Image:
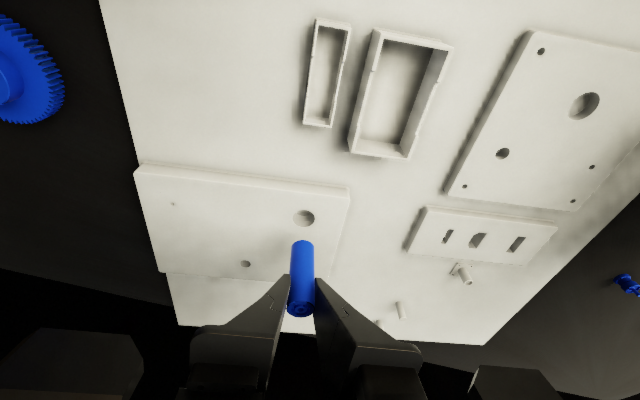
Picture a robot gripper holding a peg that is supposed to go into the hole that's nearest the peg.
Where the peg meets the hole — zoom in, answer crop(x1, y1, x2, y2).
crop(220, 170, 380, 330)
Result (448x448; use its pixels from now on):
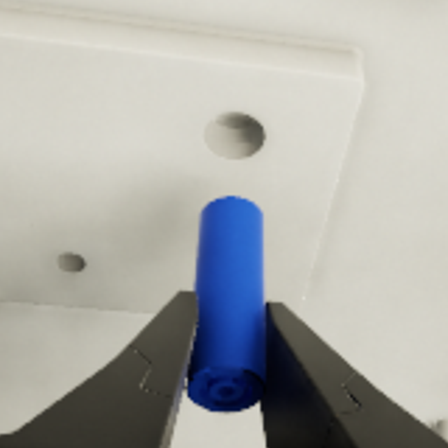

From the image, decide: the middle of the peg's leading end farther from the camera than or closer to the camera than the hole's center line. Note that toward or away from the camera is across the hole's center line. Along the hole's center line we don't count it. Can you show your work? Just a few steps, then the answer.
Leading end at [231, 218], hole at [234, 136]
Gap along the axis ≈ 24.9 mm
Pushed straight in, it lands at [234, 152]
Its miss has a component of 15.5 px farther from the camera
Scale that way ≈ 2.75 px/mm
Offset = 15.5 / 2.75 = 5.6 mm
Answer: Farther
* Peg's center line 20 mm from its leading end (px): [229, 280]
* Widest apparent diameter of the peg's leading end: 64 px
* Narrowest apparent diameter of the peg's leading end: 46 px
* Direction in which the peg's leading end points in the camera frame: [-0.03, -0.58, 0.81]
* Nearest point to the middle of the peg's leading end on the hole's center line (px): [231, 202]
